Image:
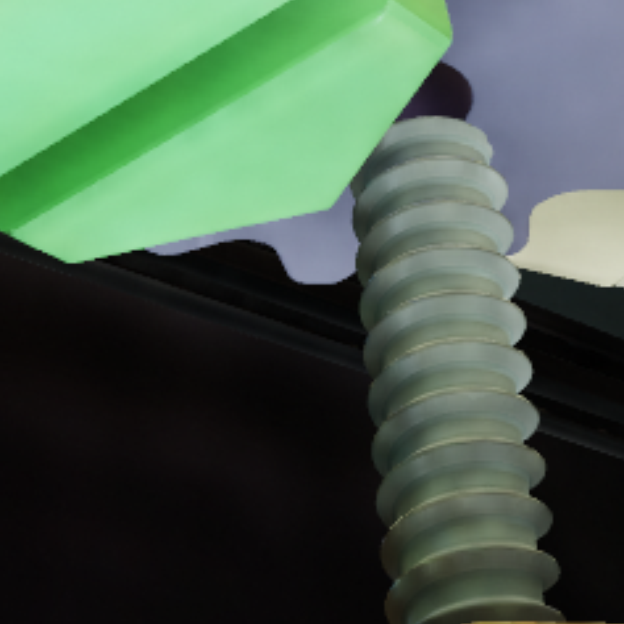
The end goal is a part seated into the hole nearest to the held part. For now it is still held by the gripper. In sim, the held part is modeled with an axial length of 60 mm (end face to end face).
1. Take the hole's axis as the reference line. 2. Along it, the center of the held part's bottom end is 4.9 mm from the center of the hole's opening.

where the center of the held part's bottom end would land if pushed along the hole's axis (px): (412, 103)

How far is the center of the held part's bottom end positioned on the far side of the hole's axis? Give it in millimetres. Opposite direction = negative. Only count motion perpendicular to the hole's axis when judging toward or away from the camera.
0

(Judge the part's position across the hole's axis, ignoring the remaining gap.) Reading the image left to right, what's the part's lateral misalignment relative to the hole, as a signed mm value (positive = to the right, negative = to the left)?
+2 mm
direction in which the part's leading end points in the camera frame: [-0.06, -0.84, 0.54]
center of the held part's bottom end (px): (419, 155)

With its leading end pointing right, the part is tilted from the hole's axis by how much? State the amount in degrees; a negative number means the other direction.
+2

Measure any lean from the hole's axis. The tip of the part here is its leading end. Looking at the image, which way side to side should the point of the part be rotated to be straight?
Left
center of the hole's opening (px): (386, 108)

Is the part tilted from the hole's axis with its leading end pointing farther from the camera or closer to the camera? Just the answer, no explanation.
farther

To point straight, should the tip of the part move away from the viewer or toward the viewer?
toward
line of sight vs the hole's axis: 56 degrees
